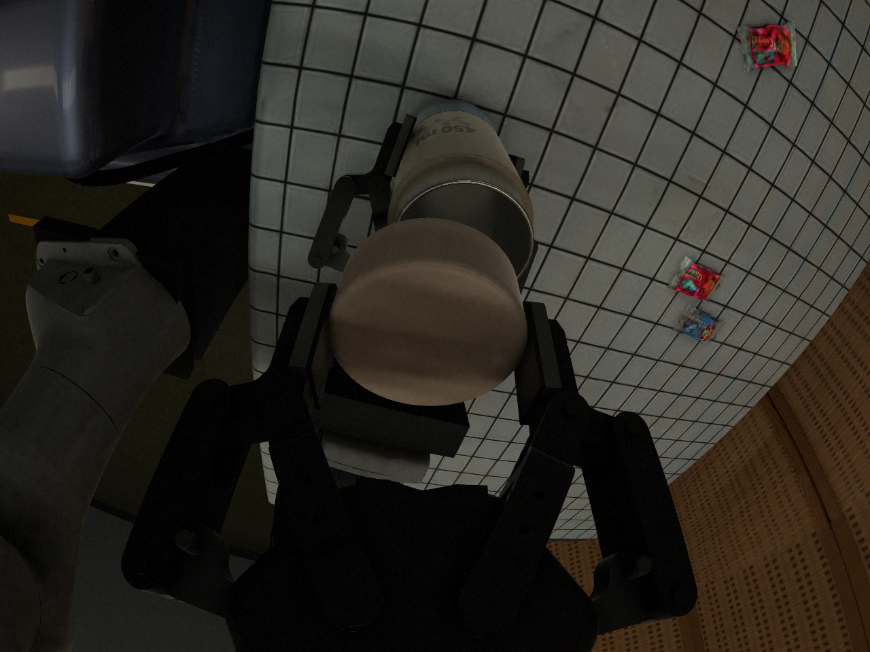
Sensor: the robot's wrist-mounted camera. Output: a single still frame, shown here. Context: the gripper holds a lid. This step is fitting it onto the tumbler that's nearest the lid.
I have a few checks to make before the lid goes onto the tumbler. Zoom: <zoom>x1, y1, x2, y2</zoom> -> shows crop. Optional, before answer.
<zoom>310, 60, 670, 420</zoom>
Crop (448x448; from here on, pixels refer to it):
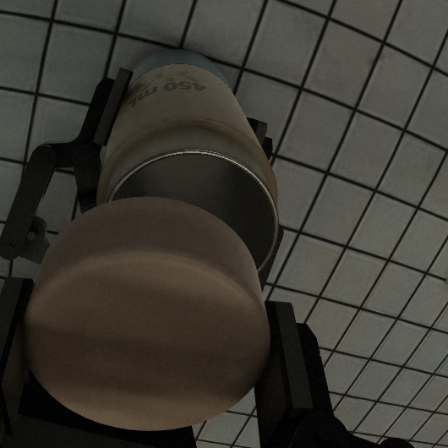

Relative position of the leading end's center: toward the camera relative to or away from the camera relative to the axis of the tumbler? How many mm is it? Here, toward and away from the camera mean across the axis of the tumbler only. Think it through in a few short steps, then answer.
Leading end at (148, 294), tumbler at (190, 233)
Gap along the axis ≈ 21.6 mm
Pushed straight on, it lands at (149, 255)
Its miss has a component of 20.7 px away from the camera
Scale that way ≈ 2.7 px/mm
Offset = 20.7 / 2.7 = 7.7 mm
So: away, 7.7 mm

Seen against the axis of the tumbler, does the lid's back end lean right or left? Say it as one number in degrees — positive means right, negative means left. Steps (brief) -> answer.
Leading end at (148, 294)
20 mm back along its center line: (145, 342)
If it were straight, that would be at (146, 340)
The difference has a component of 1.1 px left
At about 3.86 px/mm, that's 1.1 / 3.86 = 0.3 mm
Its back end leans asin(0.3 / 20) = 1° that way, so its leading end points right
So: -1

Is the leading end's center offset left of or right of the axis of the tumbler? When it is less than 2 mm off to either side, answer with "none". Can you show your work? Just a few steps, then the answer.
Leading end at (148, 294), tumbler at (190, 233)
Gap along the axis ≈ 21.6 mm
Pushed straight on, it lands at (149, 255)
Its miss has a component of 41.9 px left
Scale that way ≈ 3.15 px/mm
Offset = 41.9 / 3.15 = 13.3 mm
So: left

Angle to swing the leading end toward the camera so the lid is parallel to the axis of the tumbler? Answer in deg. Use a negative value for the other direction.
-1

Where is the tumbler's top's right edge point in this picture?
(280, 232)

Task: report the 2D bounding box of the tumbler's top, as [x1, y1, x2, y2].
[100, 148, 279, 304]

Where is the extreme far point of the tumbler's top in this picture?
(191, 305)

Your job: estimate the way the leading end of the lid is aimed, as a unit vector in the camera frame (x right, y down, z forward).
[0.02, -0.66, 0.75]

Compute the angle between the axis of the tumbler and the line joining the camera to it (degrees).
30°
